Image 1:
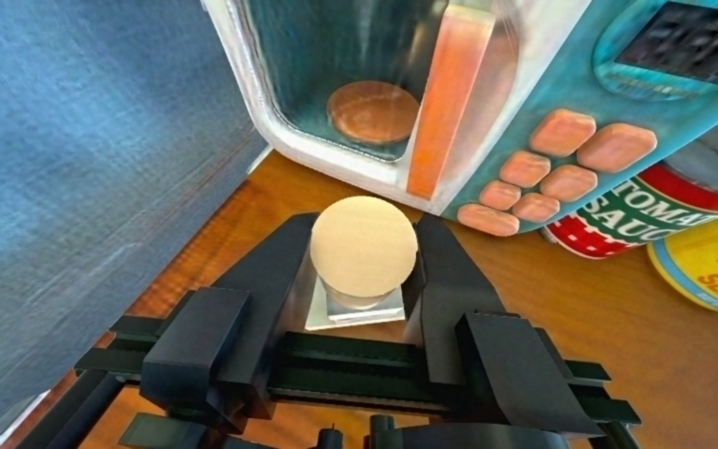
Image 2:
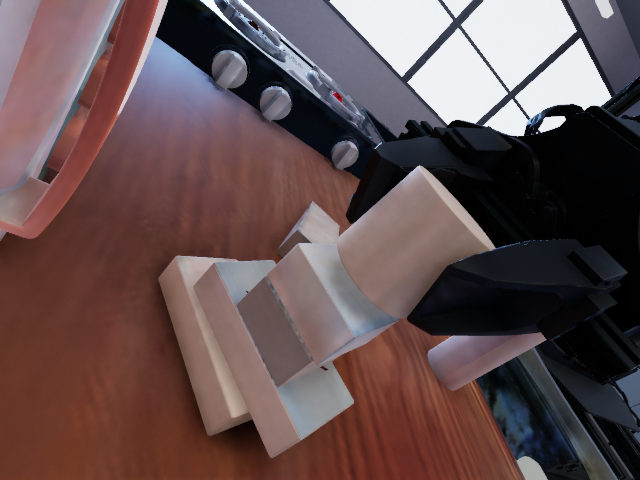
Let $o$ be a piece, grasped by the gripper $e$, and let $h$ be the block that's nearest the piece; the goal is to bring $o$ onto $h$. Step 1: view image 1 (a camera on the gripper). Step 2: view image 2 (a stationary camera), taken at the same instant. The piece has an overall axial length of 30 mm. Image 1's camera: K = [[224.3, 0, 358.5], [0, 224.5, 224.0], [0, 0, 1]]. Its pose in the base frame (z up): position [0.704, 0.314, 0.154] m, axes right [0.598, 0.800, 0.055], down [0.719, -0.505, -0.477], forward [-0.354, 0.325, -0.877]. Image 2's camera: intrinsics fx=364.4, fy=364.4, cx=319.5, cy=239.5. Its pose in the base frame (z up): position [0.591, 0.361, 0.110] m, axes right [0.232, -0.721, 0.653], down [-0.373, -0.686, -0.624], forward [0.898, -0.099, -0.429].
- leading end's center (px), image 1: (358, 269)
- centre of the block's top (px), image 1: (362, 274)
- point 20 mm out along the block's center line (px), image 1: (366, 258)
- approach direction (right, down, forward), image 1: [-0.05, 0.48, 0.88]
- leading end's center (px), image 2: (373, 274)
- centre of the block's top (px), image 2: (352, 283)
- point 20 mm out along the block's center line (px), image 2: (402, 241)
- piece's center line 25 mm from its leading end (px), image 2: (443, 219)
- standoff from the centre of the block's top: 7.3 mm
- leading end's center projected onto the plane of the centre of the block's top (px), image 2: (355, 288)
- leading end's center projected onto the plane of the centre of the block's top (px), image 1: (357, 274)
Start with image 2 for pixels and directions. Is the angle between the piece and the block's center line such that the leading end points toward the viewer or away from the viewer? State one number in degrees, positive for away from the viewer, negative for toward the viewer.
-2
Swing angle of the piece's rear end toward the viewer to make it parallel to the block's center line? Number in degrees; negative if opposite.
2
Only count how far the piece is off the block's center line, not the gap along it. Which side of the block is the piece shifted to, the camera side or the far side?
The camera side, 0.7 mm.
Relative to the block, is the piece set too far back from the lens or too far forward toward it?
Too far forward toward the lens, 0.7 mm.
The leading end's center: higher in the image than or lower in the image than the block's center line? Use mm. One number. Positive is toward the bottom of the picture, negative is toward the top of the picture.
1.9
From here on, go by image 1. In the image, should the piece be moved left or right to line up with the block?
Right
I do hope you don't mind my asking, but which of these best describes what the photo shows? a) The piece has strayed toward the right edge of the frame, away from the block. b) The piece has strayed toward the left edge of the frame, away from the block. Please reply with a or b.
b
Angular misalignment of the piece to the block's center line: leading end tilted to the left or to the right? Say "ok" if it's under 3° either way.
ok
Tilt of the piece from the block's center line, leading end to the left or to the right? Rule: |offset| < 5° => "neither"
neither
